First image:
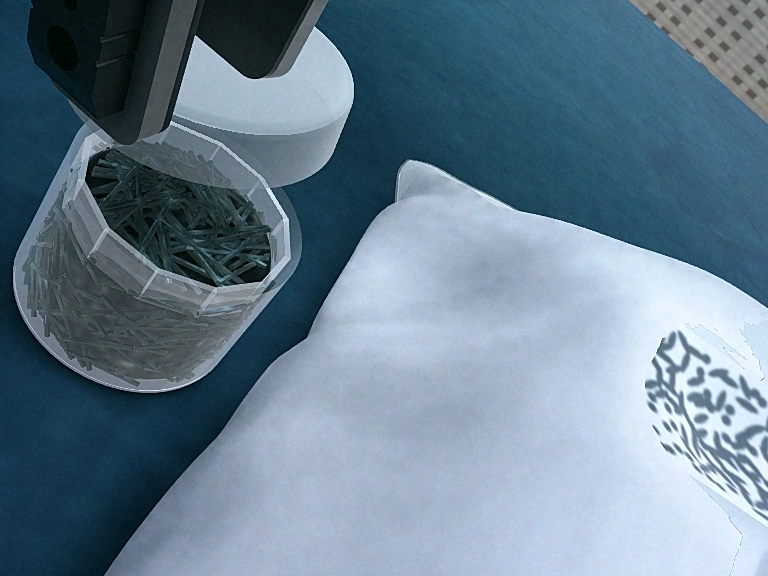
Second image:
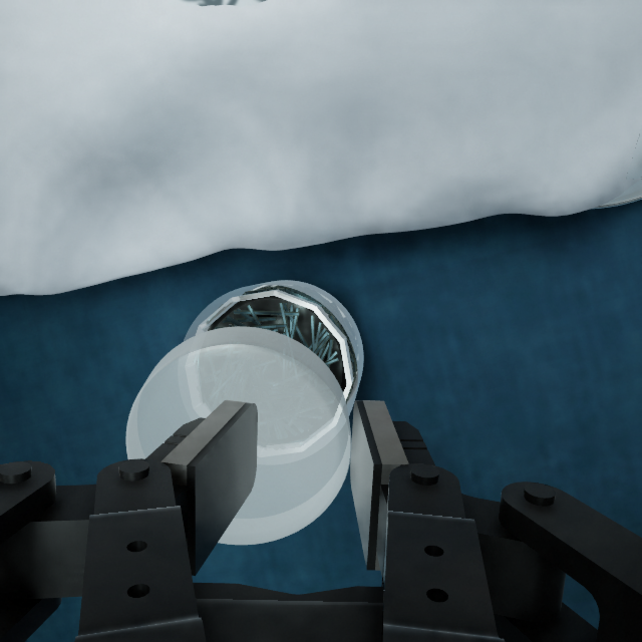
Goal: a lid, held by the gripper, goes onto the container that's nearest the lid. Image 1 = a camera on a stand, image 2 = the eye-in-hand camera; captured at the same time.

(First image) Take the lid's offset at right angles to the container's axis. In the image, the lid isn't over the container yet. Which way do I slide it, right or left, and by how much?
Right, 8.4 mm

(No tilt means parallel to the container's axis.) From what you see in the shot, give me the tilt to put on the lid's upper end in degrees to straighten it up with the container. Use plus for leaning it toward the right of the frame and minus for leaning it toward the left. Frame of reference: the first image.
14°

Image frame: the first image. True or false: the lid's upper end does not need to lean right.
false

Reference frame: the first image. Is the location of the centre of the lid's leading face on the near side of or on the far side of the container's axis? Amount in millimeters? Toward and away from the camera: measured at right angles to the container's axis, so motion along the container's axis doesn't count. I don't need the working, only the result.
Far side, 6.2 mm
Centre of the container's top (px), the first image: (192, 200)
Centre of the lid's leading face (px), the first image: (206, 98)
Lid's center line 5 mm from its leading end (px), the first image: (212, 76)
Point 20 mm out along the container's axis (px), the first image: (237, 133)
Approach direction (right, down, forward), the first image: [-0.57, 0.59, 0.57]
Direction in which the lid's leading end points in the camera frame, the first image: [-0.35, 0.68, 0.65]
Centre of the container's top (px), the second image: (267, 375)
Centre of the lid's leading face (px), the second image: (243, 427)
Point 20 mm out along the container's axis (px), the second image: (252, 389)
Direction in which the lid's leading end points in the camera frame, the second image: [-0.02, -0.30, 0.96]
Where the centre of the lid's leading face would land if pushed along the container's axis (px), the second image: (258, 410)
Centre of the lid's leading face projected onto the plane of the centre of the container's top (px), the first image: (166, 163)

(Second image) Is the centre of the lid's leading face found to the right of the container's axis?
No

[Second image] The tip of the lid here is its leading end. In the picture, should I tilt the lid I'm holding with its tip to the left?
No

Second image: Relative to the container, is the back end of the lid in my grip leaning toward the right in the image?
Yes
